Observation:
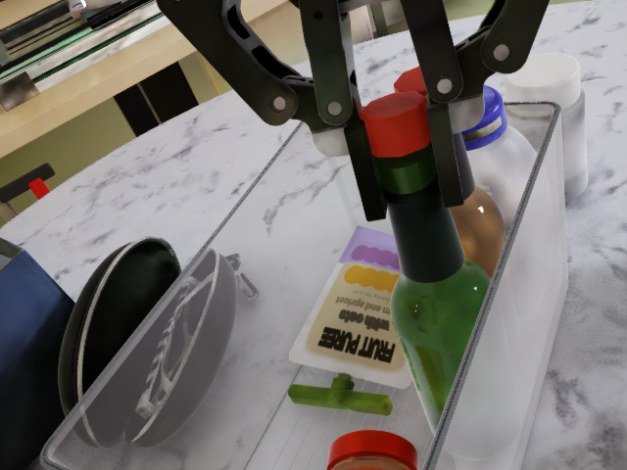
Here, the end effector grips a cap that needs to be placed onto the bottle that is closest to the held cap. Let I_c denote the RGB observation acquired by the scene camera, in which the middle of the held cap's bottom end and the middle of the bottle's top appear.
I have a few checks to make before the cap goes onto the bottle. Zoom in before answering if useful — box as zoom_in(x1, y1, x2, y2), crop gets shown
zoom_in(350, 80, 470, 200)
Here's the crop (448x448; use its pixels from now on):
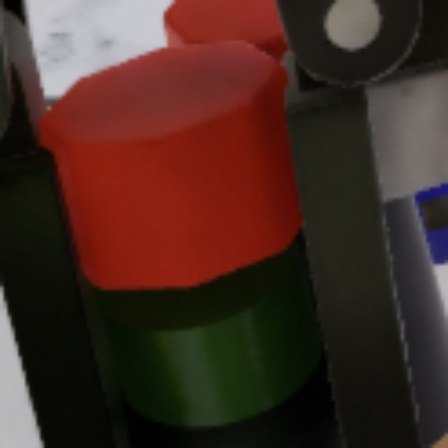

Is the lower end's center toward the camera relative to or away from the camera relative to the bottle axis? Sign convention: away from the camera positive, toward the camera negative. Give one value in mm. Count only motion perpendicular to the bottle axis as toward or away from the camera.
-0.2

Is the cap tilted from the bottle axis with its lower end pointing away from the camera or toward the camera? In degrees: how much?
Toward, 7.7 degrees

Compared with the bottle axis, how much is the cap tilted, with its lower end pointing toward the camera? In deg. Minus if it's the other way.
7.7

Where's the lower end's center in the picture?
(191, 230)

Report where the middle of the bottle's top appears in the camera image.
(195, 267)

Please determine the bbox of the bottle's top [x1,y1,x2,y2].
[96, 208, 295, 331]

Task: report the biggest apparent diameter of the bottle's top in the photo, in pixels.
208 px

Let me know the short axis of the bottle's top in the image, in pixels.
113 px

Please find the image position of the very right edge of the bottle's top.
(296, 238)

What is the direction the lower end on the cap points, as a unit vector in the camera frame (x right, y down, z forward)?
[0.28, 0.82, 0.51]

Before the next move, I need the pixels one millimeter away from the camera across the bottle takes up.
5.6

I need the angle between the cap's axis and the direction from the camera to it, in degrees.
65.6 degrees

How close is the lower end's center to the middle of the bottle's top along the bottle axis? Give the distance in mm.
4.4 mm

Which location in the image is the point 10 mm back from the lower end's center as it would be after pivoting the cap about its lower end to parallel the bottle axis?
(168, 141)

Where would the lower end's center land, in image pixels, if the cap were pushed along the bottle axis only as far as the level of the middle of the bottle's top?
(201, 267)
